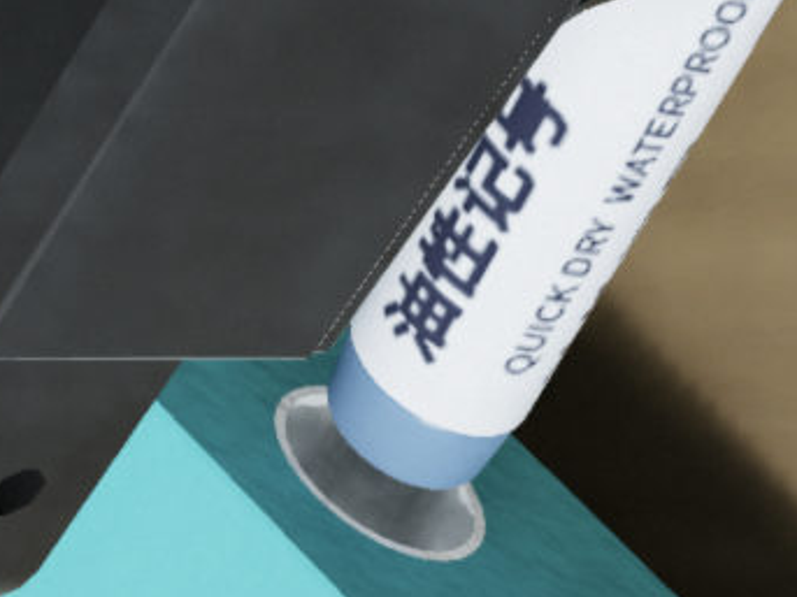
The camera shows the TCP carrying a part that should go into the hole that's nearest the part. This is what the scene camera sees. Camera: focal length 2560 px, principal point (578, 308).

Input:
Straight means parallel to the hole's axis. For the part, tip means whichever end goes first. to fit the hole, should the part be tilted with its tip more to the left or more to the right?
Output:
left
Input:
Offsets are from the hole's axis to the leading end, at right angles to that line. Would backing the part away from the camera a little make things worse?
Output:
Yes
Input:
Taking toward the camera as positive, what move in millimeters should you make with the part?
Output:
2.1 mm
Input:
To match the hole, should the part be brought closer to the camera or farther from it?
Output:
Closer
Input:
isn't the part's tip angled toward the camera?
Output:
no
